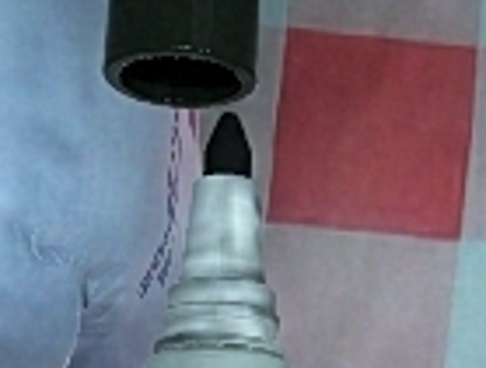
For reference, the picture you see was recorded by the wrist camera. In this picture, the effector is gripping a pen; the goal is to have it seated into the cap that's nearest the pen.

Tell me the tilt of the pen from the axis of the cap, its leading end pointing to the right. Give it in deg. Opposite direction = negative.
-1
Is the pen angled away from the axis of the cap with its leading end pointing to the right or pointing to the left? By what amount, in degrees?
left, 1 deg
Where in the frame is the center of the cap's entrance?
(180, 81)
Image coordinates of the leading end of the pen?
(229, 114)
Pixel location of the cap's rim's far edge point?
(180, 102)
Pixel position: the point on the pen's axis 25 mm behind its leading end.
(219, 348)
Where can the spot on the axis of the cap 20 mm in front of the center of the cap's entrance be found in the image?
(169, 270)
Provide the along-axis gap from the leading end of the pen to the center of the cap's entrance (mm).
2.5 mm
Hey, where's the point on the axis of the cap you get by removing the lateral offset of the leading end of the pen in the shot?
(178, 104)
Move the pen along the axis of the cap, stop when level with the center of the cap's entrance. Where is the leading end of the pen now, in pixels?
(231, 91)
